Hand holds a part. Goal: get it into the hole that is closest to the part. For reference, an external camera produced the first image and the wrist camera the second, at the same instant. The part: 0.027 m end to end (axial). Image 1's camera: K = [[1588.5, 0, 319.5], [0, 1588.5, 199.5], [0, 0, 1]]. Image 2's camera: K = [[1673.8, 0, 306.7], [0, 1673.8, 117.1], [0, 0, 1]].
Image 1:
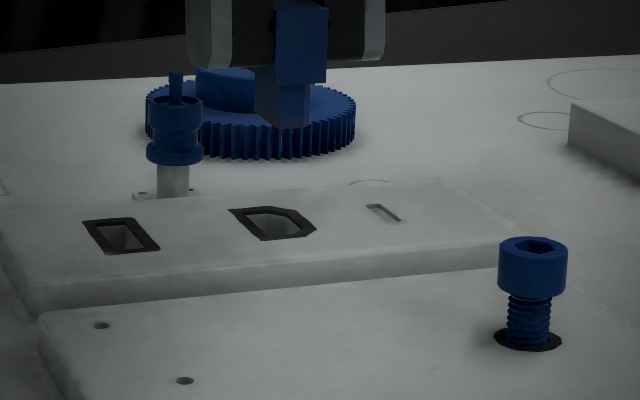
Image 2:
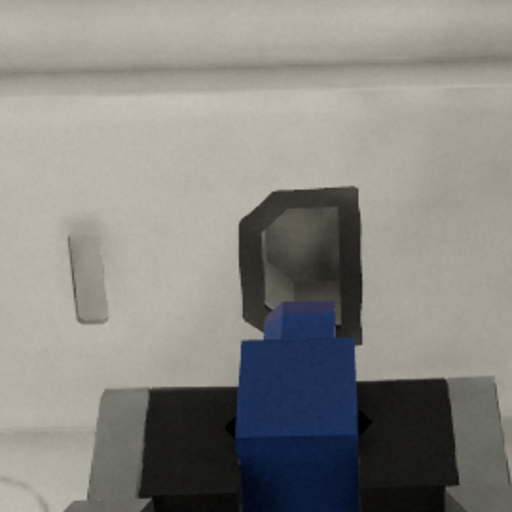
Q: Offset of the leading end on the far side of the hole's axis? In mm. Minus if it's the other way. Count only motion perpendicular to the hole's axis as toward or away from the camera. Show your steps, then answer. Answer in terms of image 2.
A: Image 2: leading end at [301, 362], hole at [301, 270]
Image 1: leading end at [282, 119], hole at [274, 222]
Let g be the gap along the axis, d the offset away from image 2's camera, and s the offset to the right in image 2
s ≈ 0.1 mm
In image 2 it looks 10.6 mm out along the axis: 0.53 g + 0.85 d = 10.6
In image 1 it looks 23.1 mm out along the axis: 0.95 g + 0.3 d - 0.1 s = 23.1
Solving: g = 25.4 mm, d = -3.4 mm
Final answer: -3.4

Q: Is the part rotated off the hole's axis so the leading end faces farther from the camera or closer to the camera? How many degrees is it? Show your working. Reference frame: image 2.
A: Leading end at [301, 362]
20 mm back along its center line: [300, 476]
If it were straight, that would be at [301, 474]
The difference has a component of 1.7 px farther from the camera
At about 7.65 px/mm, that's 1.7 / 7.65 = 0.2 mm
Its tail end leans asin(0.2 / 20) = 1° that way, so its leading end points closer to the camera
Final answer: 1° closer

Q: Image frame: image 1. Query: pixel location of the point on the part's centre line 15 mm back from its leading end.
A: [284, 53]

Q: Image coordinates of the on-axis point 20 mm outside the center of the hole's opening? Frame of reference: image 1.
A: [277, 138]

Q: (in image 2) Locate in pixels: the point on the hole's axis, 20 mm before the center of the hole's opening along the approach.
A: [300, 360]

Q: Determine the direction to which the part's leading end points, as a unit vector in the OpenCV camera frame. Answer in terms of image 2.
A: [0.00, -0.46, 0.89]

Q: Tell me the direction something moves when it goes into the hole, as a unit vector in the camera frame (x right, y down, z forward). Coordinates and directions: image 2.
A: [0.00, -0.45, 0.89]

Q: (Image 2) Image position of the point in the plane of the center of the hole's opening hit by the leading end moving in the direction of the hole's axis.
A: [301, 246]

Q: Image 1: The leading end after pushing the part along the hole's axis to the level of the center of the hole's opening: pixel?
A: [279, 226]
